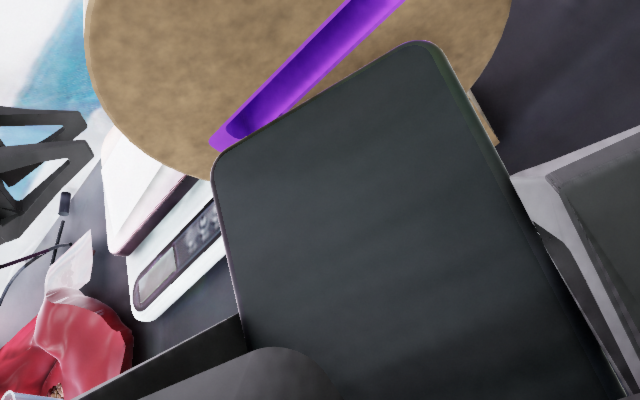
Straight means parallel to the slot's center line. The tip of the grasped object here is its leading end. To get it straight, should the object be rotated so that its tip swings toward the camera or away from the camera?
Away from the camera
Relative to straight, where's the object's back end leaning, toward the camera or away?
It's leaning away from the camera.
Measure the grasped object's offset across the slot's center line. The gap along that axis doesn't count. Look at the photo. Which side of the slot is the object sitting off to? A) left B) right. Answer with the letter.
A
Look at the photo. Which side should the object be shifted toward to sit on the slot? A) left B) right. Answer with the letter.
B
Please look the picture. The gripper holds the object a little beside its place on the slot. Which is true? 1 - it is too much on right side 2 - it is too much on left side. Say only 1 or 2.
2
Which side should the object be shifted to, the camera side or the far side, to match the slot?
The far side, 3.1 mm.
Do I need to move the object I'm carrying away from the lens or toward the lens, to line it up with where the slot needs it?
I need to move it away from the lens.
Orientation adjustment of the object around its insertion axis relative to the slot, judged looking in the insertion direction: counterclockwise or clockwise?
counterclockwise
